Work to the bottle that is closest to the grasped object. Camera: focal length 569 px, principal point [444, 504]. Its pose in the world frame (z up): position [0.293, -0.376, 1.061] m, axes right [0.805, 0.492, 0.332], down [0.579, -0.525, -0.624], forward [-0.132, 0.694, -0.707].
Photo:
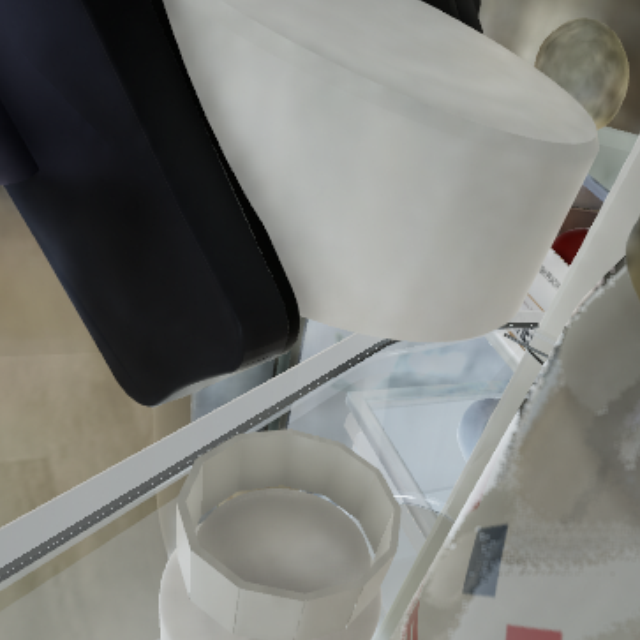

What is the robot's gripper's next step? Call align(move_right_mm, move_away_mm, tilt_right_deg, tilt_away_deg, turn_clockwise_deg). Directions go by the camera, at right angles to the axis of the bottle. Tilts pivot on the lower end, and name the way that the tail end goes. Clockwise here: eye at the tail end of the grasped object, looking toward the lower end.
align(1.9, -1.8, -1, 0, 0)
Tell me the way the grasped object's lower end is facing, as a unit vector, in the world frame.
[-0.02, -0.02, -1.00]
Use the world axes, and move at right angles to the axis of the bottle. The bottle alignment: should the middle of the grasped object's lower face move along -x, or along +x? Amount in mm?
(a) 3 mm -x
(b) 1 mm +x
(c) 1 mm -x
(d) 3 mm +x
d
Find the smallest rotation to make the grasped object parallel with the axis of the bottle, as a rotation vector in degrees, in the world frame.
[1, -1, 0]
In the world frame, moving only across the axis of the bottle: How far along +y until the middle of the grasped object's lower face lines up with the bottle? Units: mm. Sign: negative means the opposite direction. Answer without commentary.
-1
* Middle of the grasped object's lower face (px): [347, 221]
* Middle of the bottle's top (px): [297, 504]
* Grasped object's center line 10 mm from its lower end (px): [370, 127]
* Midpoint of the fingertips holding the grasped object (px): [383, 325]
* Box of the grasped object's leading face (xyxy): [129, 124, 521, 344]
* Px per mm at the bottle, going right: 5.9
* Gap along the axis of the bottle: 49 mm
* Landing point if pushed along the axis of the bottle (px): [288, 494]
